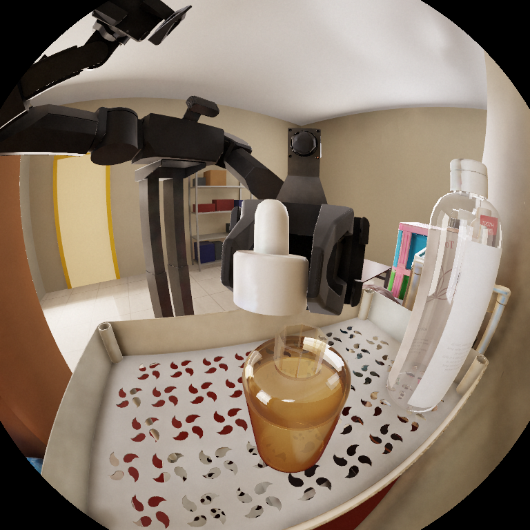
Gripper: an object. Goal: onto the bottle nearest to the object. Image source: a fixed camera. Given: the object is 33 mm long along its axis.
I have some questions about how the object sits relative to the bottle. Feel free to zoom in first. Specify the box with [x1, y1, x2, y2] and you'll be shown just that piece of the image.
[160, 140, 440, 420]
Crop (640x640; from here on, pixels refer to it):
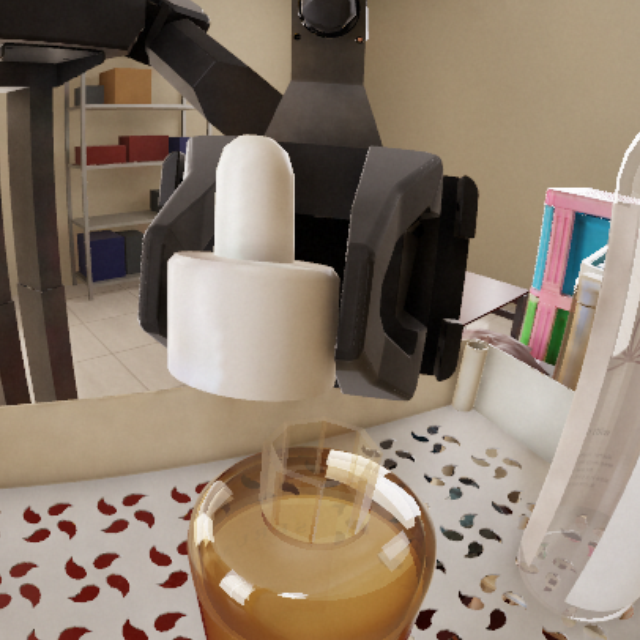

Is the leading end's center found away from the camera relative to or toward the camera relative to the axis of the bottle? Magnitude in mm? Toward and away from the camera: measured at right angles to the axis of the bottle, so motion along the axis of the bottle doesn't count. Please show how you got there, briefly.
Leading end at (251, 371), bottle at (322, 448)
Gap along the axis ≈ 15.3 mm
Pushed straight on, it lands at (248, 454)
Its miss has a component of 11.4 px toward the camera
Scale that way ≈ 3.69 px/mm
Offset = 11.4 / 3.69 = 3.1 mm
Answer: Toward, 3.1 mm

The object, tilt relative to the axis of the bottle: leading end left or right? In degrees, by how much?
Left, 3 degrees

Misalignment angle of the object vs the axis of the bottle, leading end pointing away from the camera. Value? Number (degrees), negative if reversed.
-12

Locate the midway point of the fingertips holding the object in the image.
(247, 291)

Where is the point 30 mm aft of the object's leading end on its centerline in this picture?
(272, 162)

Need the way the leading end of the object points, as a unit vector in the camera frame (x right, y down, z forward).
[-0.10, 0.99, 0.12]

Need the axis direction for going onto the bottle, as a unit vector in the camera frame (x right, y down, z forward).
[-0.02, 0.95, 0.31]

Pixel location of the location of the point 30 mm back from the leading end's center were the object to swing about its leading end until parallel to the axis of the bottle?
(257, 160)
